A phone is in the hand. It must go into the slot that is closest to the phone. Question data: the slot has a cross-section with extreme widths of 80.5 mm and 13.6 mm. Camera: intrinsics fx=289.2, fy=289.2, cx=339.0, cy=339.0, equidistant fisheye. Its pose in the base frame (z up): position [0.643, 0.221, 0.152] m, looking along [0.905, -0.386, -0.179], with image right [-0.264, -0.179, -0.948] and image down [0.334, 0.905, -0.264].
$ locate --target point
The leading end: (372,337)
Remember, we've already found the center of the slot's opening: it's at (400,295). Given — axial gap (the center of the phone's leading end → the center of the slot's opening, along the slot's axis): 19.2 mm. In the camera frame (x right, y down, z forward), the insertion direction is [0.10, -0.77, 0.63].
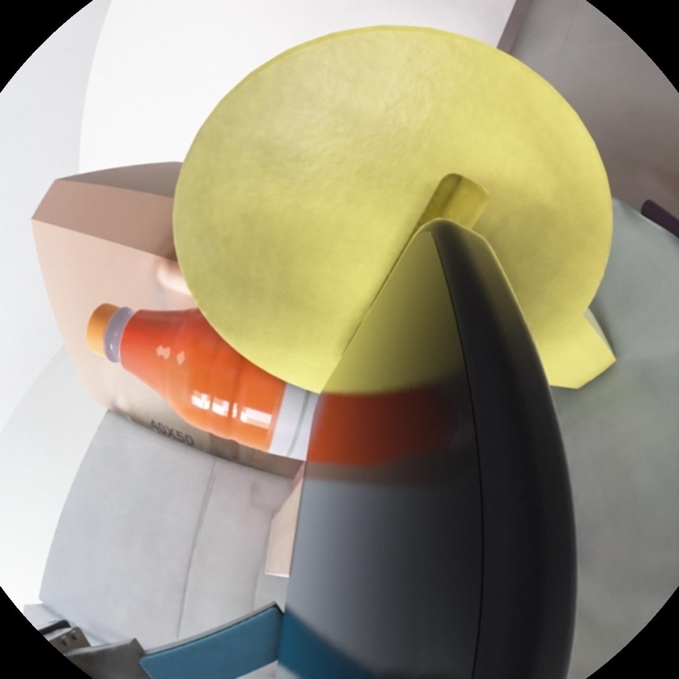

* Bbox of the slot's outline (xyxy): [338, 168, 494, 368]
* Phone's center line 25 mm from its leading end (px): (367,431)
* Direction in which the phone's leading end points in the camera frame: [0.10, -0.77, 0.63]
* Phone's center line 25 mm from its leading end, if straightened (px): (367,431)
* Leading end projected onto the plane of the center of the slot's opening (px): (373,287)
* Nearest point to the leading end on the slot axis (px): (403,345)
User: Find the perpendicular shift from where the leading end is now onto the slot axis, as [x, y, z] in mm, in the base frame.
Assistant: [-0.5, -0.2, -8.7]
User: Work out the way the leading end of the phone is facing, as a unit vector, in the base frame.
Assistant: [0.29, -0.96, 0.00]
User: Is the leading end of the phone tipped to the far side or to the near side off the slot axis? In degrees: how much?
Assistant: 0.1° to the far side
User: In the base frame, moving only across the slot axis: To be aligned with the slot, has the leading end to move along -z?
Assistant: Yes
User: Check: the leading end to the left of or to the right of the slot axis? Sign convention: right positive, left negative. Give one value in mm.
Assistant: -8.1
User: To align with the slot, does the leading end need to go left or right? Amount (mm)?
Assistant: 8.1 mm right
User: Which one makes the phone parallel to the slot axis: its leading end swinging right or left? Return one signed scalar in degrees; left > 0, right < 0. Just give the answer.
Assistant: 0.1
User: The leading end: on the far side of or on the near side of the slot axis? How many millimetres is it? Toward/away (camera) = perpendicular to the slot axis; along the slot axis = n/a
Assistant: 3.3 mm to the near side
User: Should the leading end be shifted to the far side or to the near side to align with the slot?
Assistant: Far side
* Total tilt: 0.2°
